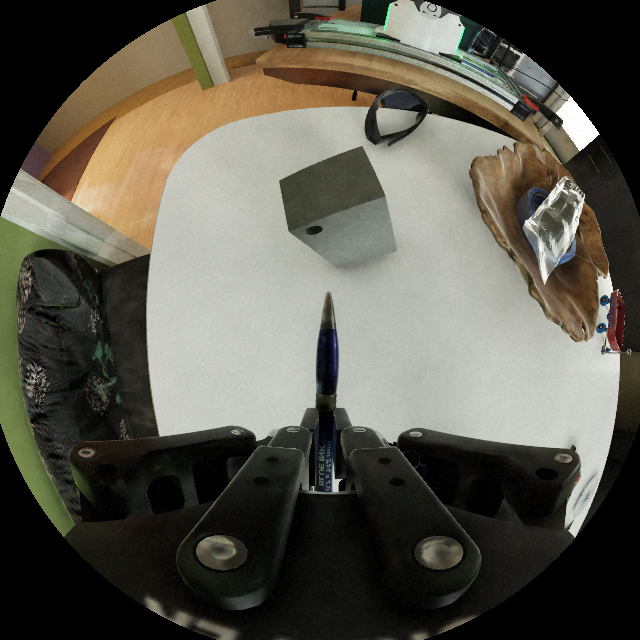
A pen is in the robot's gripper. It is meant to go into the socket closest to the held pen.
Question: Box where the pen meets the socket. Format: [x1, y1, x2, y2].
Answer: [240, 180, 420, 360]
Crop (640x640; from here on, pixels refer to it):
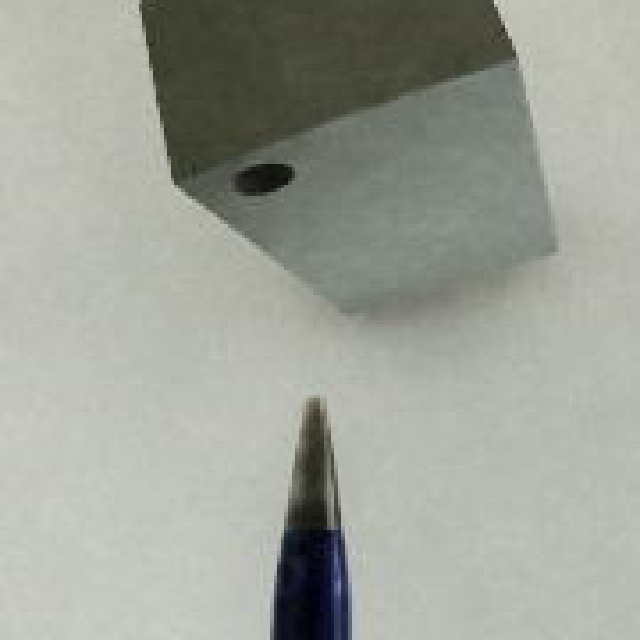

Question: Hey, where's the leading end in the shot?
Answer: [315, 398]

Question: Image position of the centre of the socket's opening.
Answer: [263, 179]

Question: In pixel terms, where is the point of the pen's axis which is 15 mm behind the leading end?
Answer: [313, 502]

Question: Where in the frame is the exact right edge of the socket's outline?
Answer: [294, 172]

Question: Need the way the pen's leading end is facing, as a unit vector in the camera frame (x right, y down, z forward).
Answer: [0.02, -0.99, 0.11]

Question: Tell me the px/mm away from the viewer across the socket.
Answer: 3.2

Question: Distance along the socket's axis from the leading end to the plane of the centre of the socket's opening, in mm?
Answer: 33.0 mm

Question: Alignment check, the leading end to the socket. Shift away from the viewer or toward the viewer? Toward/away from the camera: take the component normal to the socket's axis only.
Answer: toward

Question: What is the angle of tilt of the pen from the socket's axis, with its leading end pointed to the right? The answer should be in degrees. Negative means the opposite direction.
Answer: 13

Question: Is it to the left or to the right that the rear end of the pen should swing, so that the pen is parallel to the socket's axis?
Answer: right
